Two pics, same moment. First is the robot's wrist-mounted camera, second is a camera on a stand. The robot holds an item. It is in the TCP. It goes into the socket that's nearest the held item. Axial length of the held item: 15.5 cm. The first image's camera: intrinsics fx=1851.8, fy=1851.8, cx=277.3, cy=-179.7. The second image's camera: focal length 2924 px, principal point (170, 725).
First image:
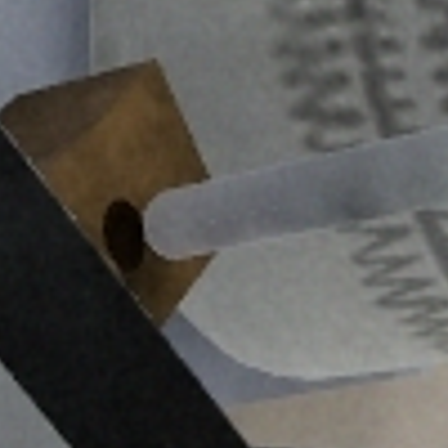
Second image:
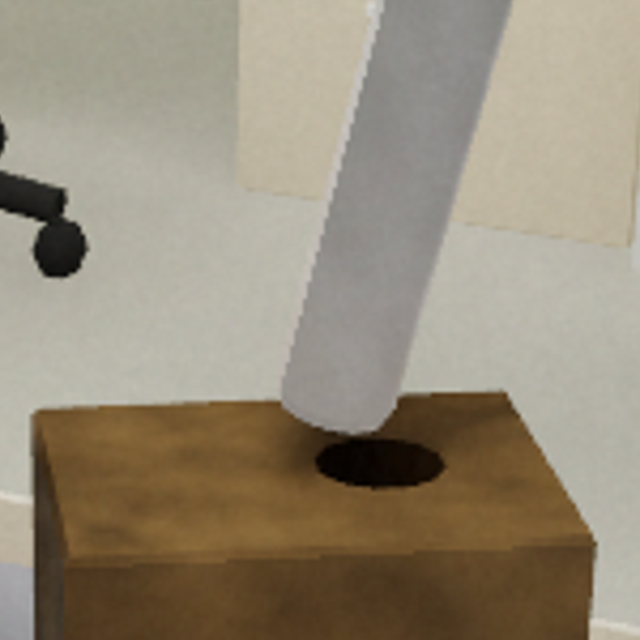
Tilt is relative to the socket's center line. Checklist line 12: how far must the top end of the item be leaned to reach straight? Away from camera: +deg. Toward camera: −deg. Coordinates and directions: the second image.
3.1°

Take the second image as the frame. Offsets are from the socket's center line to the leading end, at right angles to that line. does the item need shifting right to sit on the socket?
yes

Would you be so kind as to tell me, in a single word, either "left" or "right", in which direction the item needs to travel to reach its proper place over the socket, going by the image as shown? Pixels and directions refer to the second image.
right

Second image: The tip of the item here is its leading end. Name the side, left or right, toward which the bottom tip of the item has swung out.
left
